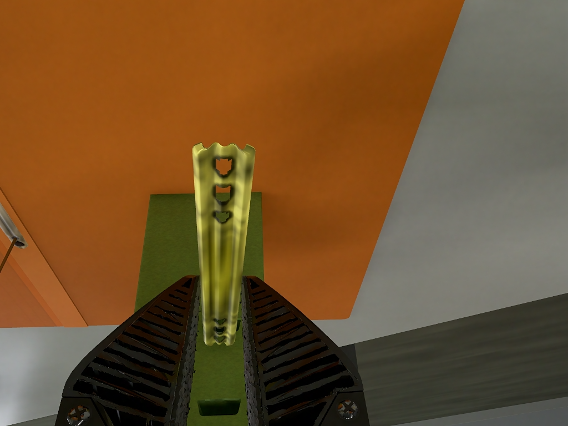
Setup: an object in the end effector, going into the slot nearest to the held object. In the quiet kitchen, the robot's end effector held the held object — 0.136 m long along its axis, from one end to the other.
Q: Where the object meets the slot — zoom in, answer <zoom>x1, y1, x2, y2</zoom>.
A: <zoom>140, 276, 290, 426</zoom>
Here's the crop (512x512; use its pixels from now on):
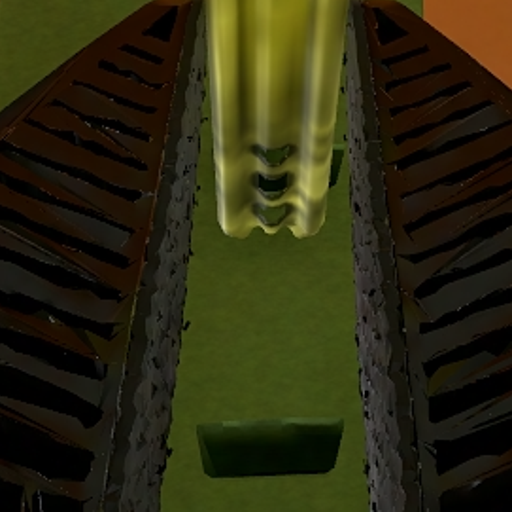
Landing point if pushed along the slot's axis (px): [276, 256]
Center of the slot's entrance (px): [277, 167]
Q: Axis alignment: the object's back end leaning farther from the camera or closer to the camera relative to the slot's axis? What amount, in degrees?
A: 6 degrees closer
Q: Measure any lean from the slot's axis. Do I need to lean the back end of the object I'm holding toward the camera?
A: No.
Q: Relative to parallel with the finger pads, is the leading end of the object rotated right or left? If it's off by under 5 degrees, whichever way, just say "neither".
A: neither
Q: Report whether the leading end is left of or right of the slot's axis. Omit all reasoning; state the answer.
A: Left
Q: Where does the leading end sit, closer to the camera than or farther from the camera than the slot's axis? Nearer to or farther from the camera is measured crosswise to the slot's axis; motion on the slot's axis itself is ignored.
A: Closer
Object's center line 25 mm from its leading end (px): [273, 165]
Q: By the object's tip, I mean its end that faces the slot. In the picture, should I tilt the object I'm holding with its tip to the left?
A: No
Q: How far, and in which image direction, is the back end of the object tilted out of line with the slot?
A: 4° to the right
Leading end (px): [271, 231]
